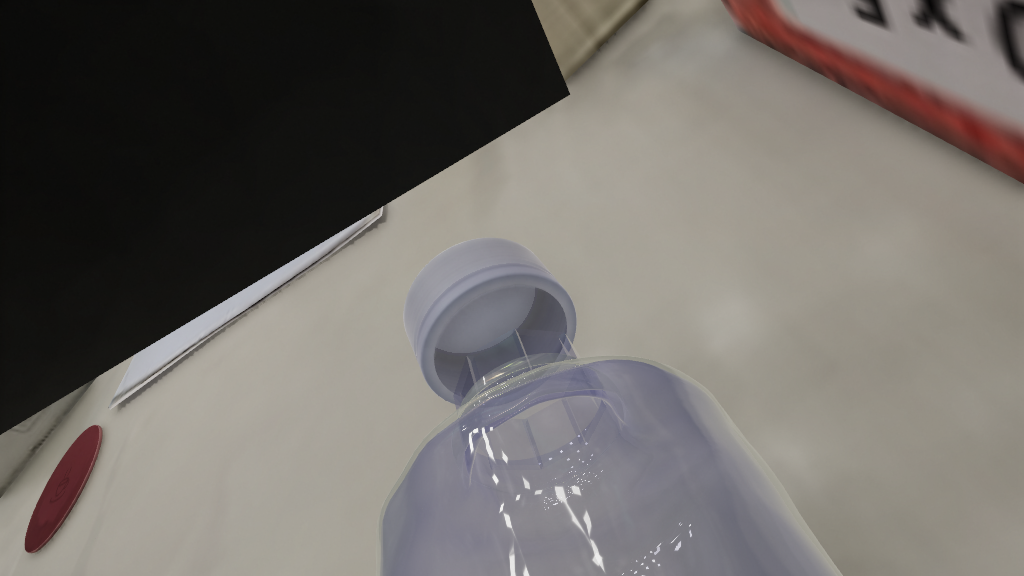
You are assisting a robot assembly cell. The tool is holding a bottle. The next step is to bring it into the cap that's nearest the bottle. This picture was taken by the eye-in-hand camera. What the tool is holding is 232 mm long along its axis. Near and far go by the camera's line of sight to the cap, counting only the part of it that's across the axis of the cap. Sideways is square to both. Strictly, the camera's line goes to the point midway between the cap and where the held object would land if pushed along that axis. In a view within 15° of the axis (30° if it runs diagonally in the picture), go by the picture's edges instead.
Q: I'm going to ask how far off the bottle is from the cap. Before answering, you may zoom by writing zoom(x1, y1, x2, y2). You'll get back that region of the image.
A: zoom(330, 220, 670, 560)
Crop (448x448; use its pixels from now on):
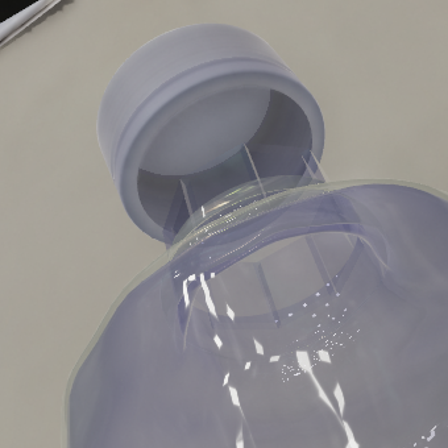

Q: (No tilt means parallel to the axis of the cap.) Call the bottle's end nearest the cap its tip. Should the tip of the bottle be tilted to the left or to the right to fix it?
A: The tip should be tilted to the left.

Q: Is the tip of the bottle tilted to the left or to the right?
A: The tip is tilted to the right.

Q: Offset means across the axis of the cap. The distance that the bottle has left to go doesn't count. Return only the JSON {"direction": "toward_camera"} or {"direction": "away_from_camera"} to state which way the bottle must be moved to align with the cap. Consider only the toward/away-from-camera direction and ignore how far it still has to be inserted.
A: {"direction": "toward_camera"}
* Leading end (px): [250, 209]
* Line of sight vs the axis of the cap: 44°
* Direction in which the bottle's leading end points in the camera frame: [-0.24, -0.58, 0.78]
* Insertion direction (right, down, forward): [-0.38, -0.52, 0.77]
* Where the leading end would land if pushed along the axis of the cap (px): [242, 196]
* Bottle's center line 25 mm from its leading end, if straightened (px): [333, 345]
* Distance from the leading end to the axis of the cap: 7 mm
